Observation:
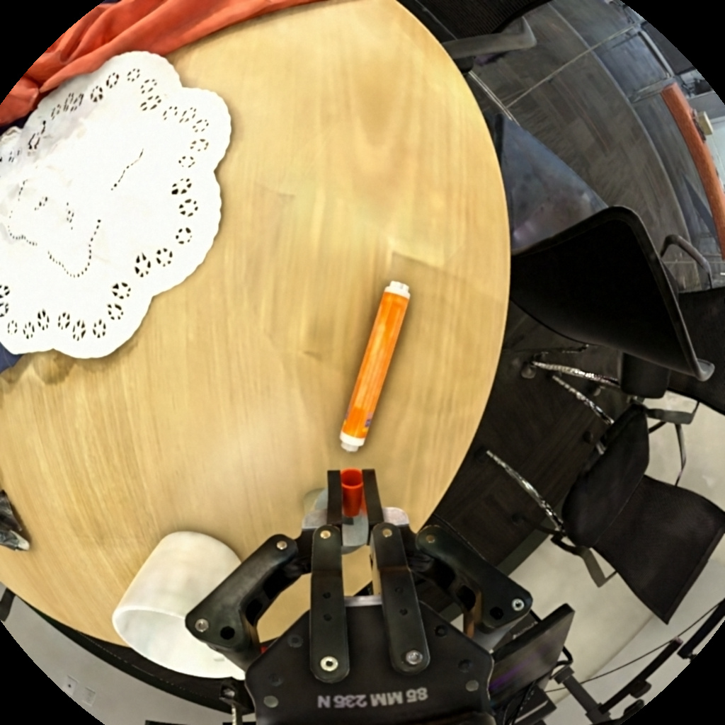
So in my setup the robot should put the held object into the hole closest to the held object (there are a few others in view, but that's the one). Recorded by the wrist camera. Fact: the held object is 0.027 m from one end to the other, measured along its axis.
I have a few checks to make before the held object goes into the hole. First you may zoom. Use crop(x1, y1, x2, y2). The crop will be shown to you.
crop(300, 450, 400, 550)
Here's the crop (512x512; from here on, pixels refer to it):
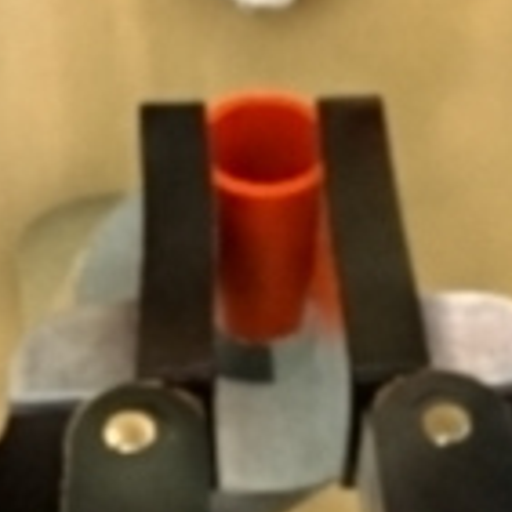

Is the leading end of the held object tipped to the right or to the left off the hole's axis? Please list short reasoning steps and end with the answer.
Leading end at (261, 309)
20 mm back along its center line: (263, 191)
If it were straight, that would be at (319, 246)
The difference has a component of 51.2 px to the left
At about 9.37 px/mm, that's 51.2 / 9.37 = 5.5 mm
Its tail end leans asin(5.5 / 20) = 16° that way, so its leading end points to the right
Answer: Right

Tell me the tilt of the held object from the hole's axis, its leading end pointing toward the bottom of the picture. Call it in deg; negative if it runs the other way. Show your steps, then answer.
Leading end at (261, 309)
20 mm back along its center line: (263, 191)
If it were straight, that would be at (319, 246)
The difference has a component of 54.9 px toward the top of the picture
At about 8.67 px/mm, that's 54.9 / 8.67 = 6.3 mm
Its tail end leans asin(6.3 / 20) = 18° that way, so its leading end points toward the bottom of the picture
Answer: 18

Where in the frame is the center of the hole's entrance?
(252, 321)

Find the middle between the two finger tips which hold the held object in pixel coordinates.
(259, 162)

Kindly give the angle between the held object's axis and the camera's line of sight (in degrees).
39 degrees

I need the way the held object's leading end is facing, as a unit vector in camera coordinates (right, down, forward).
[-0.03, 0.92, 0.40]

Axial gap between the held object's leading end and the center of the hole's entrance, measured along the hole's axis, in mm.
3.2 mm

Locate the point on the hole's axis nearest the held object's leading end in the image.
(261, 313)

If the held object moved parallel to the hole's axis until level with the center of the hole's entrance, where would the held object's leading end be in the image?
(253, 317)

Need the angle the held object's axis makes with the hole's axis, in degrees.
25 degrees
